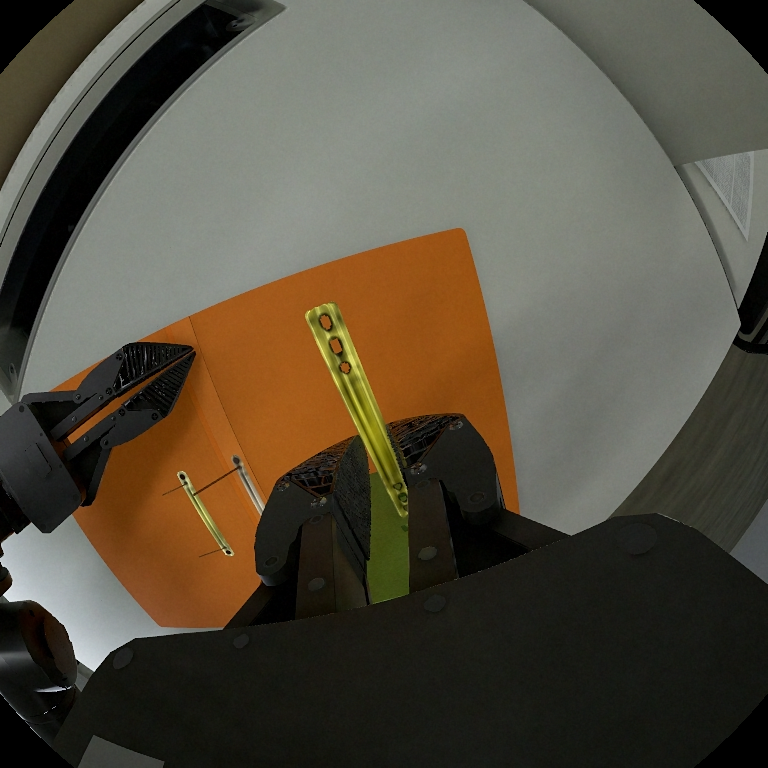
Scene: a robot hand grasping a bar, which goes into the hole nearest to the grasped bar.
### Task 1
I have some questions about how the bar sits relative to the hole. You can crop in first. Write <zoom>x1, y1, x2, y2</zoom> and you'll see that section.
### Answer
<zoom>370, 430, 510, 570</zoom>
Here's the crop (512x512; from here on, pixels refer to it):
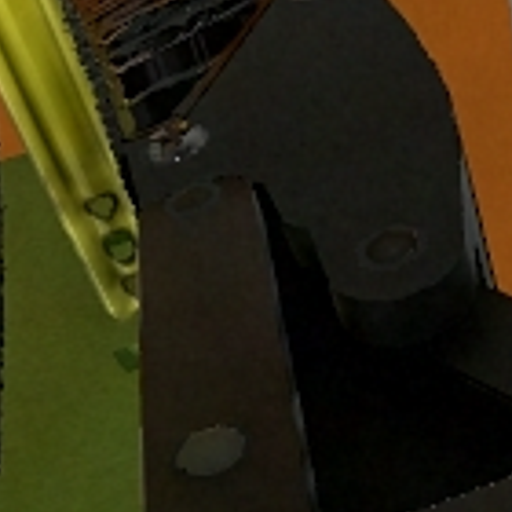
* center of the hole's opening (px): [167, 346]
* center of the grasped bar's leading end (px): [149, 308]
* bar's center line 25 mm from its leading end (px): [108, 220]
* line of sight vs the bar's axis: 37 deg
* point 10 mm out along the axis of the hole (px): [151, 303]
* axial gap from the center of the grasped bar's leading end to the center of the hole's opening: 7.4 mm
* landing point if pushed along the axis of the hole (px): [160, 339]
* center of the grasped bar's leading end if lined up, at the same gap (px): [156, 315]
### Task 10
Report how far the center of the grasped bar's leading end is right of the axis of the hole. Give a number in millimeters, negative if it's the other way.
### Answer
-0.7
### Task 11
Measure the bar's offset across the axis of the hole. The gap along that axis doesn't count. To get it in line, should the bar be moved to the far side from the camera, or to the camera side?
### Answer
To the camera side, 2.5 mm.
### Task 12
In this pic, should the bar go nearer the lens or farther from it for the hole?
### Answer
Nearer
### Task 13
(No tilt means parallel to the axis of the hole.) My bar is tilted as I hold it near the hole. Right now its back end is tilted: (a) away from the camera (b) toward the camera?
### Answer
b
